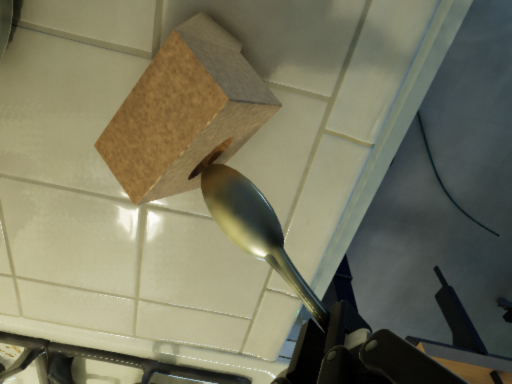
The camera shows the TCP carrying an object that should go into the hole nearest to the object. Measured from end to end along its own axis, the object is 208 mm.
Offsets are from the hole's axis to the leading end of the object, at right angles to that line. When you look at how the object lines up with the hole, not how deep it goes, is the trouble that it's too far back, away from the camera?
Yes
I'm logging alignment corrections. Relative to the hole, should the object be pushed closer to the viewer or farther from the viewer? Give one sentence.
It should be pushed closer to the viewer.
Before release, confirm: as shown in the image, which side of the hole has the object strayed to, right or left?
Left
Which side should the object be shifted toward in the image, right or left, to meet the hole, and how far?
Right, 4.5 mm
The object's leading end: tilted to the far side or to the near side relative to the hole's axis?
Near side
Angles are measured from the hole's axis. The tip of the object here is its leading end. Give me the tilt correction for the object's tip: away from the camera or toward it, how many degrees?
Away from the camera, 3°
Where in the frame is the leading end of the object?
(205, 167)
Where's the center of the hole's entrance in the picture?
(210, 159)
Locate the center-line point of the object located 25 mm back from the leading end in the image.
(234, 204)
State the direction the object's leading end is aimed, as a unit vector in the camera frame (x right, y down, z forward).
[-0.62, -0.78, 0.10]
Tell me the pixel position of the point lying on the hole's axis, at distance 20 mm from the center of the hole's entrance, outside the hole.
(233, 190)
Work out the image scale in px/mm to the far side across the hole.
0.6
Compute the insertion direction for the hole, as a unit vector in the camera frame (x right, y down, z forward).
[-0.60, -0.79, 0.15]
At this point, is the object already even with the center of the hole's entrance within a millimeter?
Yes
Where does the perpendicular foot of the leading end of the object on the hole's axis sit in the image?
(210, 159)
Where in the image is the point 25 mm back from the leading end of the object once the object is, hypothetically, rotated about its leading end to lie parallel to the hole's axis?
(233, 205)
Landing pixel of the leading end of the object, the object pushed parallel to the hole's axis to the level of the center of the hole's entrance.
(205, 166)
